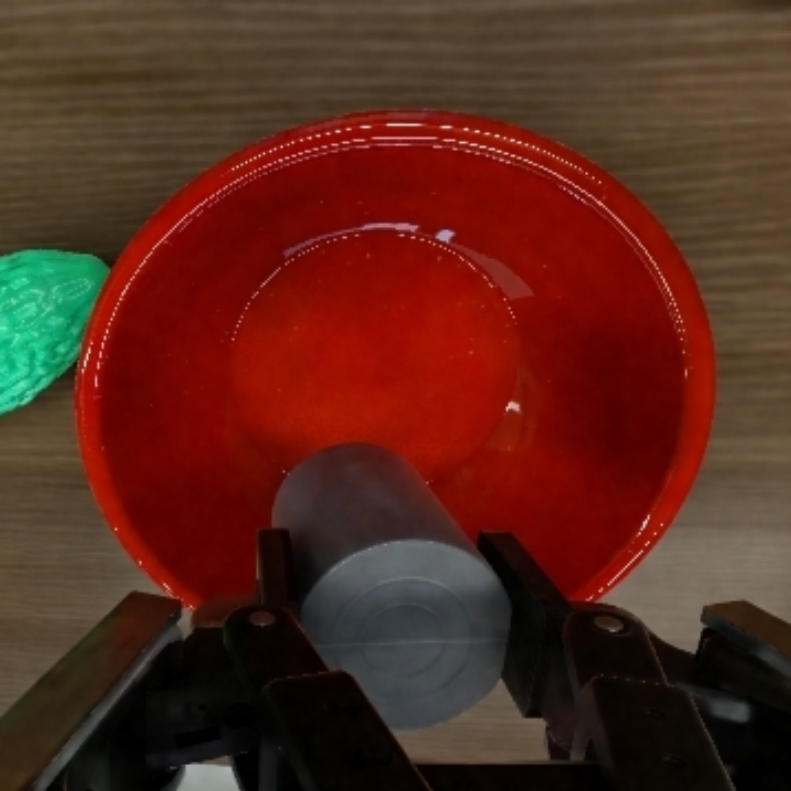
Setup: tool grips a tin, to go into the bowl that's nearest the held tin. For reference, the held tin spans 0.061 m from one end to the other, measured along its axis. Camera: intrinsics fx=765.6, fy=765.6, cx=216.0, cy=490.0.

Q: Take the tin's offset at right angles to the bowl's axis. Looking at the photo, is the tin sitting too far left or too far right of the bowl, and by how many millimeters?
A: Too far left, 6 mm
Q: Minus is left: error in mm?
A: -6 mm
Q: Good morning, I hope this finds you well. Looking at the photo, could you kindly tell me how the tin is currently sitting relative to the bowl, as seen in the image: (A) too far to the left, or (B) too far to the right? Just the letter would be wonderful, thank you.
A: A
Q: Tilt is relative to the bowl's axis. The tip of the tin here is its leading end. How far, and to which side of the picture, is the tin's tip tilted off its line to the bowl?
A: 9° to the left
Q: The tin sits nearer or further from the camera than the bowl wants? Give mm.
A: Further, 16 mm.
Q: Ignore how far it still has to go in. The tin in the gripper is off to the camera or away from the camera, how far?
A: Away from the camera, 16 mm.
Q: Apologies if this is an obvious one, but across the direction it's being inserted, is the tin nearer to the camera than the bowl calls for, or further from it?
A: further
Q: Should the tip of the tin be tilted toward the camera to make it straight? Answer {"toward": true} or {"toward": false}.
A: {"toward": true}
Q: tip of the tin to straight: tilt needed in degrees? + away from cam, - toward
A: -11°
